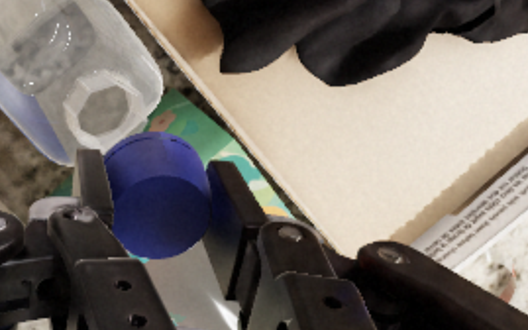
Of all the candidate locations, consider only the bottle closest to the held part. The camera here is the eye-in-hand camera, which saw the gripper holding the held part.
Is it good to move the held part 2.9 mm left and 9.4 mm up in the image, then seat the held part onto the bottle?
No. Swing the held part's rear end 10° right and 5° up in the image, pivoting on its leading end. Then make that move, and push it straight on.
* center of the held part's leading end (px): (148, 180)
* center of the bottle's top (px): (110, 118)
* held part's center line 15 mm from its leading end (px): (156, 206)
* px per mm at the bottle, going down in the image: 2.9
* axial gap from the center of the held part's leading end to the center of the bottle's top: 31.5 mm
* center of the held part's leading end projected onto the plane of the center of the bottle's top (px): (118, 145)
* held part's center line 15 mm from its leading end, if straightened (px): (167, 201)
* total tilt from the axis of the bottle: 12°
